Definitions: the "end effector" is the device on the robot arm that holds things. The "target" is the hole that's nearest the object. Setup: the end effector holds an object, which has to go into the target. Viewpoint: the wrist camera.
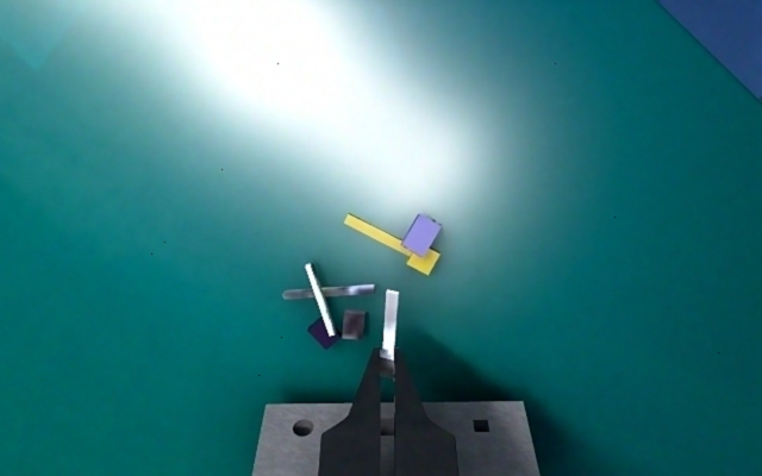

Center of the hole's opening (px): (391,426)
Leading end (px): (386,373)
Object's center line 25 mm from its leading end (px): (391,303)
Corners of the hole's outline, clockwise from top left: (373,418), (410,418), (411,435), (372,435)
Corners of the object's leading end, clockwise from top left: (375,367), (400,373), (397,380), (372,373)
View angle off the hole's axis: 38°
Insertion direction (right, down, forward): [0.02, 0.82, 0.57]
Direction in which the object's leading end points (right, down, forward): [-0.04, 0.82, 0.58]
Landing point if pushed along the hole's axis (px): (387,403)

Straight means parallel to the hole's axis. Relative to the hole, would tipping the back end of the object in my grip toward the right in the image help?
No

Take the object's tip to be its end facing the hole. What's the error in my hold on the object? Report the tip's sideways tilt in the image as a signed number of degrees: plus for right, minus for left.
-4°

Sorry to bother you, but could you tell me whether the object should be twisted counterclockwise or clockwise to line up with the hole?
Counterclockwise

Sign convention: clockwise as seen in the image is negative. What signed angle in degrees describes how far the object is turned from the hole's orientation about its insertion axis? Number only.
-16

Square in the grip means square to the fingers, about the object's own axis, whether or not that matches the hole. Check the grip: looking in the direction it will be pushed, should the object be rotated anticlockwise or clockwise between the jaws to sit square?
It should be rotated anticlockwise between the jaws.

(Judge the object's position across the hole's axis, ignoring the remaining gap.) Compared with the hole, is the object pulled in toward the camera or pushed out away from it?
Pushed out

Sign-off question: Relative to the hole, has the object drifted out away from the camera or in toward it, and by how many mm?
Out away from the camera, 8.0 mm

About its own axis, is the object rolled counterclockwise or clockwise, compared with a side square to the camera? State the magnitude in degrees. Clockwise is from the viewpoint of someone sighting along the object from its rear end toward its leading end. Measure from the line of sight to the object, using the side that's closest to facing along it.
Clockwise, 13°
